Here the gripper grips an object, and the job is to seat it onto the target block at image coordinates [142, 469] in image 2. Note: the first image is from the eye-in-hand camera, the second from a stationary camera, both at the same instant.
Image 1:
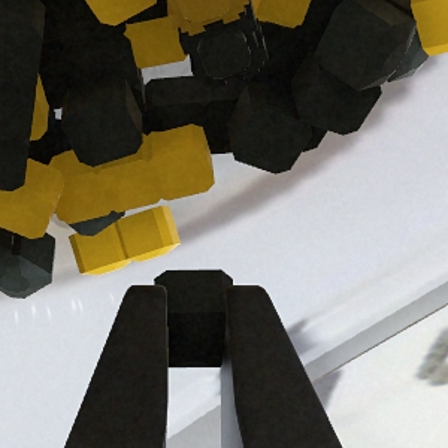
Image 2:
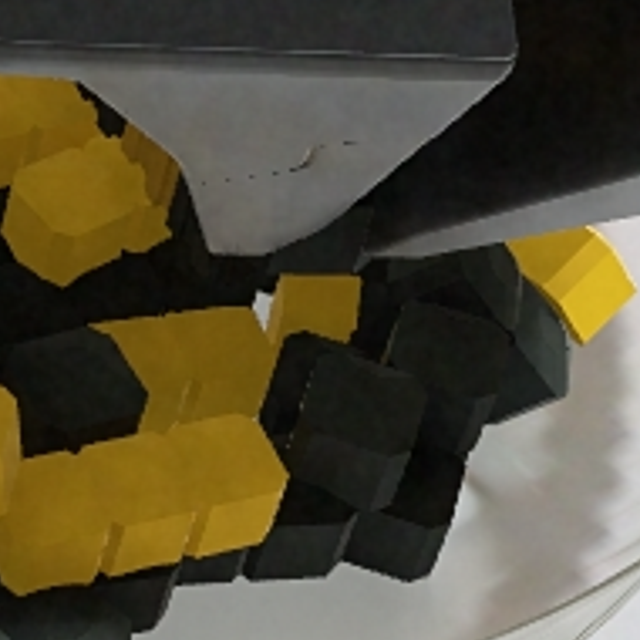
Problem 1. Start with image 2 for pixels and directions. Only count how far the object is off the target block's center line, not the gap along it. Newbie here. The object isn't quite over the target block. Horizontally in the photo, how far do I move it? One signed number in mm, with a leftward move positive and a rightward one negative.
+5.1 mm
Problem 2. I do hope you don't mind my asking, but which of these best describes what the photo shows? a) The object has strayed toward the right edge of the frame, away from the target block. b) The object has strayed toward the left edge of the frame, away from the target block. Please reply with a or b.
a
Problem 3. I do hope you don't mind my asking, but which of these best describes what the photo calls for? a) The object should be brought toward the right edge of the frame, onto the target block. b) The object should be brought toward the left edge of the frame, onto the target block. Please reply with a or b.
b
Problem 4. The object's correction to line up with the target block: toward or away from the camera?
Toward
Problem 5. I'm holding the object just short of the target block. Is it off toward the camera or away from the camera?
It's off away from the camera.
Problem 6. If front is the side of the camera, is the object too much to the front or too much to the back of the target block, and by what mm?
Too much to the back, 4.7 mm.
